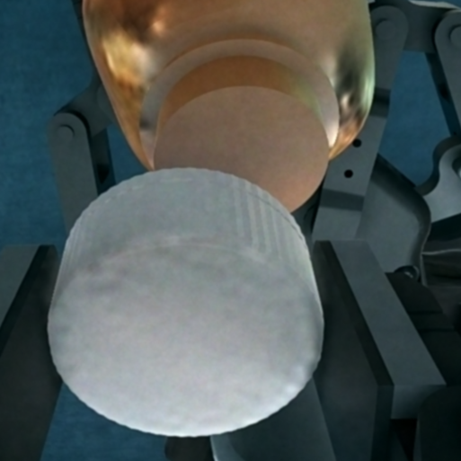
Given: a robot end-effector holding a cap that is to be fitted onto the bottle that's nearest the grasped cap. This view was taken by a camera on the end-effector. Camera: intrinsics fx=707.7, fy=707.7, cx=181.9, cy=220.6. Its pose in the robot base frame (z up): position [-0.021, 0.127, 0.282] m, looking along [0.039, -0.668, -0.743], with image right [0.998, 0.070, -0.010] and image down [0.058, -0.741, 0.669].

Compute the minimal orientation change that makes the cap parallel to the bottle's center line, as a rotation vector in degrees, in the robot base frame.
[8, 0, 0]
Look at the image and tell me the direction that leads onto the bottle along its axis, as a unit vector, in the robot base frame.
[0.00, 0.00, -1.00]
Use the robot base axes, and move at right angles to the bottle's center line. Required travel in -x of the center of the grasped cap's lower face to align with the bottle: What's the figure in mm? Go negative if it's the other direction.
-9.4
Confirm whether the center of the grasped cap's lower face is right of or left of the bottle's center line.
left
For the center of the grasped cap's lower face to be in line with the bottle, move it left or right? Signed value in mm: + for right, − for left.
9.8
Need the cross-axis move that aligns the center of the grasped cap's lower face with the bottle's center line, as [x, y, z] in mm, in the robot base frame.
[9.4, 3.5, 0.0]
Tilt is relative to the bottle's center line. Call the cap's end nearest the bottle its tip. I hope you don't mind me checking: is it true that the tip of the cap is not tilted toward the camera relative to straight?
Yes
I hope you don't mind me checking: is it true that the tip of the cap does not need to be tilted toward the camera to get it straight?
No
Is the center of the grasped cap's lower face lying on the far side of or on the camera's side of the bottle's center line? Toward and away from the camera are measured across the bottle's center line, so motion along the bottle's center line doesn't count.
far side
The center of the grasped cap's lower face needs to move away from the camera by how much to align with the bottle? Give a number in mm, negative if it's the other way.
-2.2
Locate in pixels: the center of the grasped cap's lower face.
[186, 273]
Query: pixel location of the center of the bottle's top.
[240, 162]
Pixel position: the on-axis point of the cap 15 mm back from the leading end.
[185, 339]
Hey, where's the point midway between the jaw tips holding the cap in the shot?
[185, 318]
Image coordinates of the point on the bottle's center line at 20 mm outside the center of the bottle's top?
[246, 238]
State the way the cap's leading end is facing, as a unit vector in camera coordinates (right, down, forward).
[0.01, -0.56, 0.83]
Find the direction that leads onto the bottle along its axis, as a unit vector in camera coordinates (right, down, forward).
[0.01, -0.67, 0.74]
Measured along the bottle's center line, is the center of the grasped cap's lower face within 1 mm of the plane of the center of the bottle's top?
no
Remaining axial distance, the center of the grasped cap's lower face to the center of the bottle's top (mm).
25.1 mm
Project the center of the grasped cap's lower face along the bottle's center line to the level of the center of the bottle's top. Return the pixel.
[186, 174]
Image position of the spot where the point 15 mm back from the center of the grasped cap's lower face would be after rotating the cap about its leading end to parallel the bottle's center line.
[185, 349]
